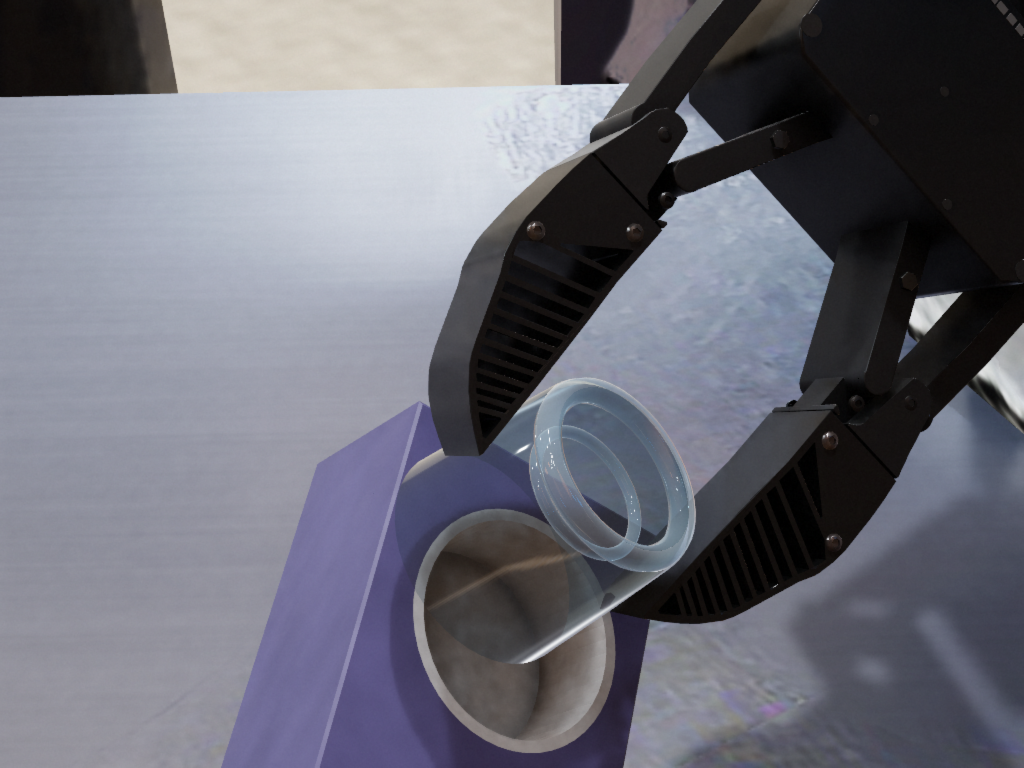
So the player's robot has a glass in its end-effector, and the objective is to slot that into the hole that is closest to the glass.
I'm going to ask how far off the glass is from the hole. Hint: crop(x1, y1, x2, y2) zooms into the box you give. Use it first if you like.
crop(170, 228, 710, 768)
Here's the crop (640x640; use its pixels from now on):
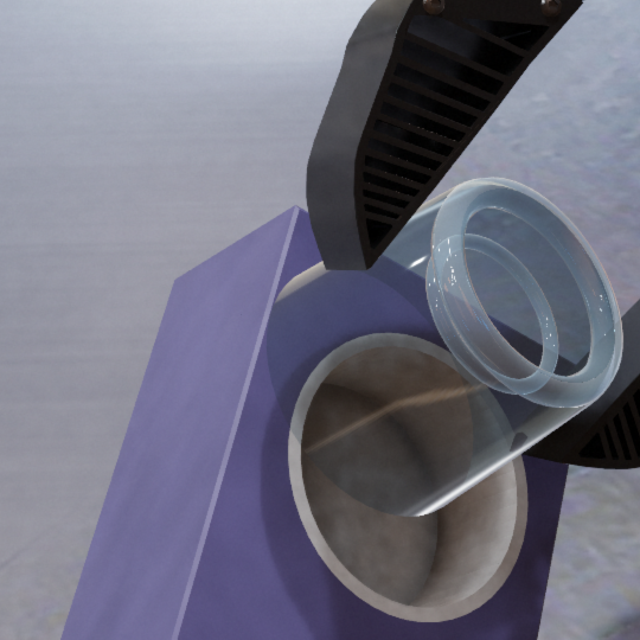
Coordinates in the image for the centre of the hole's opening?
x=412, y=474
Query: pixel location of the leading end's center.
x=373, y=388
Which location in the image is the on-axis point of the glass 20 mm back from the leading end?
x=446, y=342
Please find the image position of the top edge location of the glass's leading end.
x=310, y=269
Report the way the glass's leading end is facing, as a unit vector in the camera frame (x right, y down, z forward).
[-0.66, 0.47, 0.59]
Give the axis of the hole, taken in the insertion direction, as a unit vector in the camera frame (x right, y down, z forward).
[-0.58, 0.34, 0.74]
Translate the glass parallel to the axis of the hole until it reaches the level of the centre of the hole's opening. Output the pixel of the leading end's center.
x=331, y=407
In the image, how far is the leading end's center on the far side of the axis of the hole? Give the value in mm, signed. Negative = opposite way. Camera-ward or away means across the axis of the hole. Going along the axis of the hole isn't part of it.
-11.7
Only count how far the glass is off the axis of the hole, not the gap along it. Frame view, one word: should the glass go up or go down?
down
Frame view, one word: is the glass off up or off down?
up
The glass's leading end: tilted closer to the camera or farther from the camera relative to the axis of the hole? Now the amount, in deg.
11° closer
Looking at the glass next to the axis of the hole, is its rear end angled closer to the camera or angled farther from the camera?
Farther
